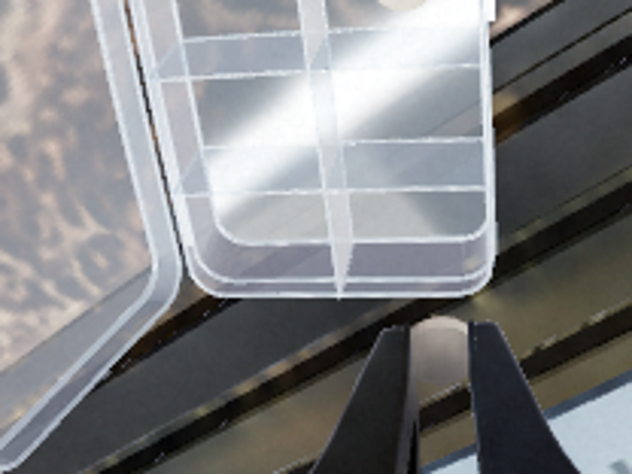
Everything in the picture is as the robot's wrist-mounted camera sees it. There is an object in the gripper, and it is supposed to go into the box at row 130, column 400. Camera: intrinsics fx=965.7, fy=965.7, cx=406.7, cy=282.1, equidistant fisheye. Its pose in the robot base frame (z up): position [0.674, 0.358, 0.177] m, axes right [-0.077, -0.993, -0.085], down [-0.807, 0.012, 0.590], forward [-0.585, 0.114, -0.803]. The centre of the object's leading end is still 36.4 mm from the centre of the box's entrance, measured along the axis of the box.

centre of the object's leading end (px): [441, 341]
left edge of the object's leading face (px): [403, 338]
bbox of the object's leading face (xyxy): [403, 312, 478, 369]
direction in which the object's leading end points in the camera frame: [0.00, -0.59, 0.81]
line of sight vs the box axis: 28 degrees
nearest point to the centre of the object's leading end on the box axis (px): [378, 242]

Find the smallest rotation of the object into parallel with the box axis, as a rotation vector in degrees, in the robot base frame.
[-5, 0, 0]

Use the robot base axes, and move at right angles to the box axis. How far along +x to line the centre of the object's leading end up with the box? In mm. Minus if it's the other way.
+19.3

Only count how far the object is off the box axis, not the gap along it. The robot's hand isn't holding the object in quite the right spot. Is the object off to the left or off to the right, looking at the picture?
It's off to the right.

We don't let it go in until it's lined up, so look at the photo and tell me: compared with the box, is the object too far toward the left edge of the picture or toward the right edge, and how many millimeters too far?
Toward the right edge, 11.7 mm

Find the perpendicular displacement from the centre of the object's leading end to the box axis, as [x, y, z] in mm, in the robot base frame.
[19.3, 8.3, 0.0]

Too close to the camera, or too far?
Too far.

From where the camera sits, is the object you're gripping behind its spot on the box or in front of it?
Behind
